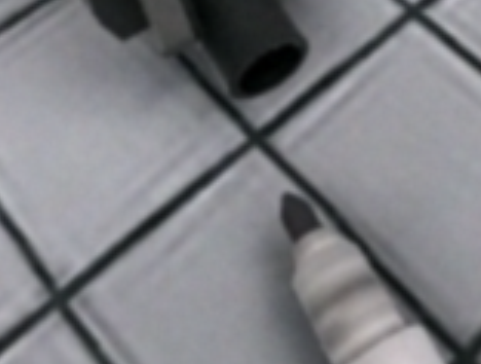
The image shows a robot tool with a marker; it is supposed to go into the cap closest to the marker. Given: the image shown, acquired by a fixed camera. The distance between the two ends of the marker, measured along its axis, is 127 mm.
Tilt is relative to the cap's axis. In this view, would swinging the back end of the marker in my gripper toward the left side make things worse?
Yes

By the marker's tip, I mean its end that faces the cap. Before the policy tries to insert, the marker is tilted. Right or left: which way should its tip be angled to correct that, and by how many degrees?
Left, 3 degrees

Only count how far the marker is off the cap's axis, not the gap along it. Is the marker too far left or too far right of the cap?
left

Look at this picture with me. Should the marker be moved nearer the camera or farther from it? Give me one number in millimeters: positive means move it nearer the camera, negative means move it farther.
-3 mm

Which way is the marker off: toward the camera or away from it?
Toward the camera, 3 mm.
